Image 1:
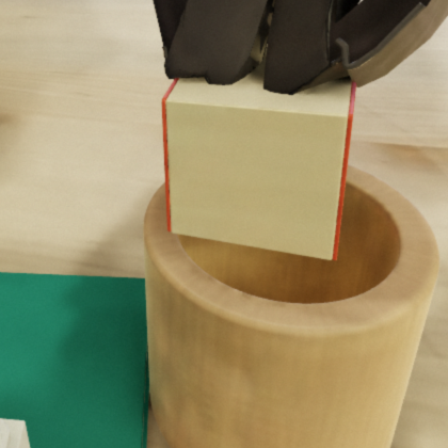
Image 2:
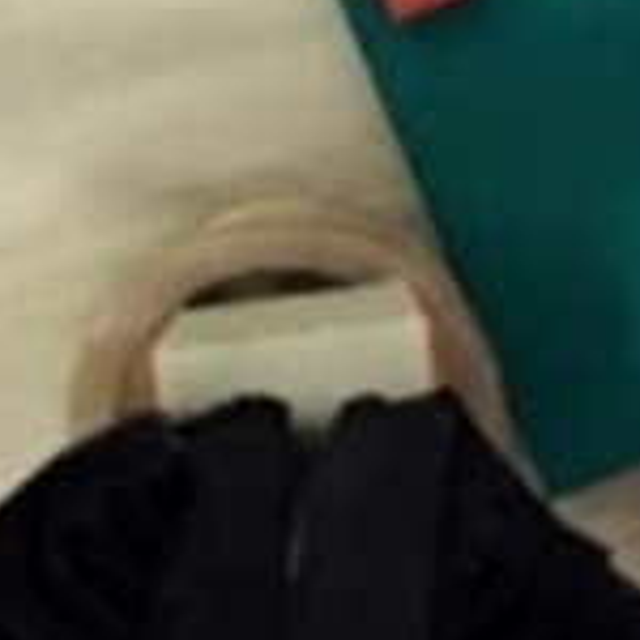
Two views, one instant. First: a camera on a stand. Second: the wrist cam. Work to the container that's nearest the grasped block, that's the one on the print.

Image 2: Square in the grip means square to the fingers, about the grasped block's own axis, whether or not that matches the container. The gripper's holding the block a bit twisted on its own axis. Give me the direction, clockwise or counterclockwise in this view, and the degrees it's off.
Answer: Counterclockwise, 10°
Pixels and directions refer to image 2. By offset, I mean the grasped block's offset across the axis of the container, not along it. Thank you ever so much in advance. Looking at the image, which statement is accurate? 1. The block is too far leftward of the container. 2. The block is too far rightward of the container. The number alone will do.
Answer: 2
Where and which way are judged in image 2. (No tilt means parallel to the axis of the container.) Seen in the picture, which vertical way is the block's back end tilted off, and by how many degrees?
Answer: Down, 2°
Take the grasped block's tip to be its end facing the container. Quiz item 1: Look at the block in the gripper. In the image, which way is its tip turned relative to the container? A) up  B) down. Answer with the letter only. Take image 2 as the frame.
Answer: A
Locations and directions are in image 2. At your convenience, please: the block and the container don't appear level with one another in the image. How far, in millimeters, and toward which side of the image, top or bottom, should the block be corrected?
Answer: Toward the bottom, 5.6 mm
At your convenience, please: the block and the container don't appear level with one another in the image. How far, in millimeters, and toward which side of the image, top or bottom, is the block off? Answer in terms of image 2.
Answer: Toward the top, 5.6 mm
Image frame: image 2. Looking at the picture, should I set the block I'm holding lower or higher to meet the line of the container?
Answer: lower
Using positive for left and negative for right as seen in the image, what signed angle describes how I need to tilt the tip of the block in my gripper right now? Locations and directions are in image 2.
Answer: -2°
